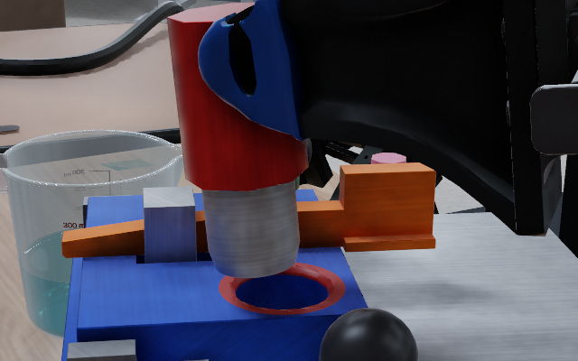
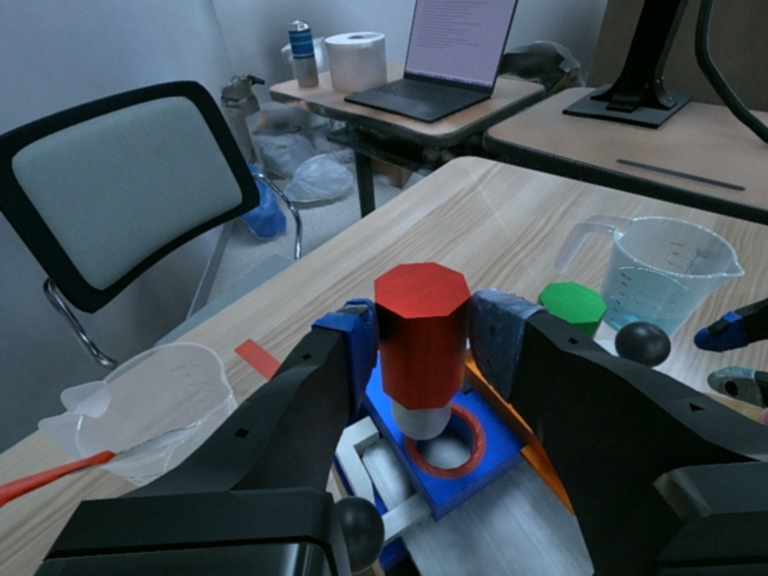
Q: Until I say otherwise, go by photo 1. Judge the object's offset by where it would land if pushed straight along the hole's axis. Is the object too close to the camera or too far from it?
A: Too close

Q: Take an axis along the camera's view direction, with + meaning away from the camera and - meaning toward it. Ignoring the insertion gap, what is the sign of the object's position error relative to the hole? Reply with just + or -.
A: -

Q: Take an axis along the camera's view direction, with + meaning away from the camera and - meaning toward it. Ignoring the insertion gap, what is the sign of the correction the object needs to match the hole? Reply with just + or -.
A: +

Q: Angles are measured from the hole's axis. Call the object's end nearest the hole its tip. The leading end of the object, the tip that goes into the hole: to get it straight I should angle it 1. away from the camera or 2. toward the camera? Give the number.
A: 1

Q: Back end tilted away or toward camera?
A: away

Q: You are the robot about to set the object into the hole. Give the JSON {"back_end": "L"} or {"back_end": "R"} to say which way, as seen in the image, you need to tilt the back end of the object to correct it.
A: {"back_end": "R"}

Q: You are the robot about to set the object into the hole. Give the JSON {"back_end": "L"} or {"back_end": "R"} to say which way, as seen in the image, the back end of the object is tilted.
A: {"back_end": "L"}

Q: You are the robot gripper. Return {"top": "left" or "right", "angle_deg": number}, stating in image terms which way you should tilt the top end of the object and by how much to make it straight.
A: {"top": "right", "angle_deg": 5}

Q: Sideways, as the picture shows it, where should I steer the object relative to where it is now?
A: Further right

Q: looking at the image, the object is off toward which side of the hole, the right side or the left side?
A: the left side

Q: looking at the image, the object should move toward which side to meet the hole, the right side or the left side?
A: the right side
